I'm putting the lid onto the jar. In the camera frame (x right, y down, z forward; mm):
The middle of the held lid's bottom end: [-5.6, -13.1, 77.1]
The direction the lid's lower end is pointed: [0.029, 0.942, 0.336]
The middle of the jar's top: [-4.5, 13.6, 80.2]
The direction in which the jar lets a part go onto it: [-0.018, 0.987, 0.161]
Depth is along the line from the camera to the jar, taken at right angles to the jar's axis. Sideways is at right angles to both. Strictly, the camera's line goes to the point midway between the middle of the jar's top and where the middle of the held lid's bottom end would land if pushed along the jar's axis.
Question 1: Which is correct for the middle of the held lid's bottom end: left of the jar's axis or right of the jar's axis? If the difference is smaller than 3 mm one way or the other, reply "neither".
neither
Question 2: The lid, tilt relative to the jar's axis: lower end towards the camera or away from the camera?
Away
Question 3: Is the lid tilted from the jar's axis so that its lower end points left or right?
Right
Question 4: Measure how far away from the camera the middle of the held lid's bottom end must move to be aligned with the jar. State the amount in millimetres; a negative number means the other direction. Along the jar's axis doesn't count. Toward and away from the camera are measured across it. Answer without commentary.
-1.3
